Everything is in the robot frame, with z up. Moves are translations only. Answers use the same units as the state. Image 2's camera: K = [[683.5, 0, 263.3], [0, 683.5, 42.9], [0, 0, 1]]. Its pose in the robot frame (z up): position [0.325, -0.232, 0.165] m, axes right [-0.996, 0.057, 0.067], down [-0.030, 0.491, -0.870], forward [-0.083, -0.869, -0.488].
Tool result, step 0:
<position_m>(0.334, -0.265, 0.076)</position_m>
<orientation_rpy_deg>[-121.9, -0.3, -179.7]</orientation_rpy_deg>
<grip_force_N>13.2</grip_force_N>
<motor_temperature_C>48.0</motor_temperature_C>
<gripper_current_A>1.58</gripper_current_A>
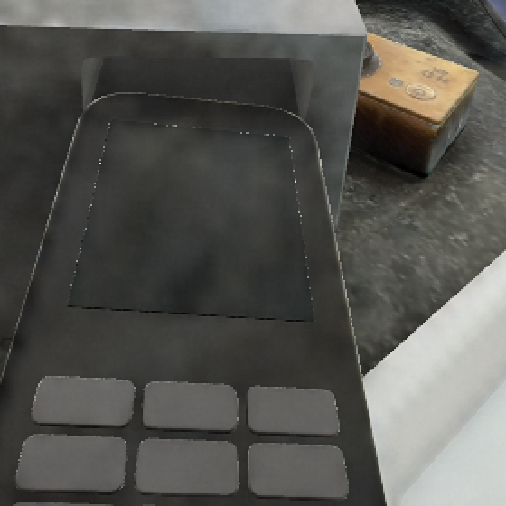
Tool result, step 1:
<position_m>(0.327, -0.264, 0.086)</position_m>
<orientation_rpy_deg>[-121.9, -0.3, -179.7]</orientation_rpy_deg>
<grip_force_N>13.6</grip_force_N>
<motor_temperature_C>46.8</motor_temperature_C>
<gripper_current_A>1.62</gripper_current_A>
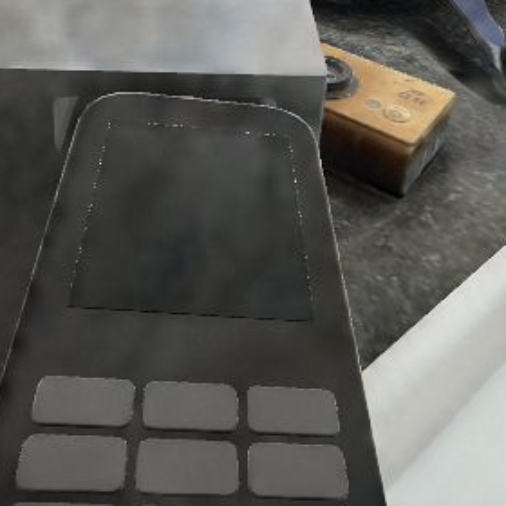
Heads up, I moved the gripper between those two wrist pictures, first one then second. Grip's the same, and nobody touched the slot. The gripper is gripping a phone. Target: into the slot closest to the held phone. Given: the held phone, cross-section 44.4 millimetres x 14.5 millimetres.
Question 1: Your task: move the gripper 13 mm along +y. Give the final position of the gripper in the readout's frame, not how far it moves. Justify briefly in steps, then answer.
Now at (0.327, -0.264, 0.086)
Move by (0.000, 0.013, 0.000)
x: 0.327 + 0.000 = 0.327
y: -0.264 + 0.013 = -0.251
z: 0.086 + 0.000 = 0.086
Final answer: (0.327, -0.251, 0.086)
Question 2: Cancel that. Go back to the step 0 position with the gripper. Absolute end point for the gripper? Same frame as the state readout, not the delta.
(0.334, -0.265, 0.076)
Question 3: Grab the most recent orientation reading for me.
[-121.9, -0.3, -179.7]
